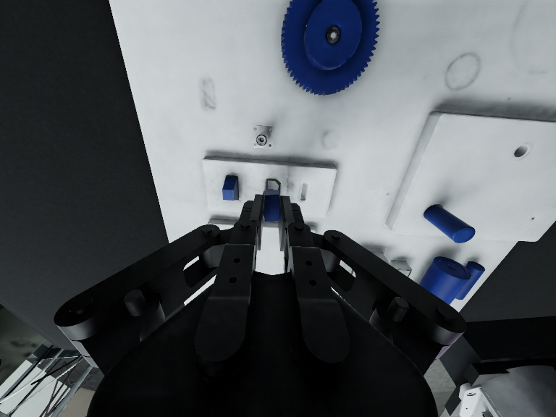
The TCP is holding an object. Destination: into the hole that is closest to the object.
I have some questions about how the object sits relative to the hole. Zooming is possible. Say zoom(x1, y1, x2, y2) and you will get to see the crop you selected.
zoom(220, 150, 320, 250)
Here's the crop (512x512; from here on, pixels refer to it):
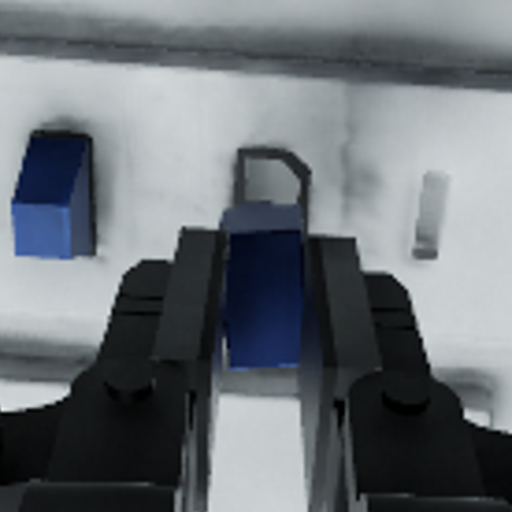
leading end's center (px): (268, 251)
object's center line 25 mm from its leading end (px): (264, 300)
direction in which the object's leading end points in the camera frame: [0.00, -0.33, 0.94]
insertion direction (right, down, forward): [0.01, -0.48, 0.88]
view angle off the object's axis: 17°
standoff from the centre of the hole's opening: 12.8 mm
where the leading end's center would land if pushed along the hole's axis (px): (270, 220)
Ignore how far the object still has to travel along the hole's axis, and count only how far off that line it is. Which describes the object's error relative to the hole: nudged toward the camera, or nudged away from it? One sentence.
It's nudged away from the camera.
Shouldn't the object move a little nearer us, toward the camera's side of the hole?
Yes
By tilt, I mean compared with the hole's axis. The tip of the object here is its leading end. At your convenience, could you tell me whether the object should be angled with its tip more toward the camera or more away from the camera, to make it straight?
Toward
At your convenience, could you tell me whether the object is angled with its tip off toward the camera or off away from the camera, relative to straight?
Away
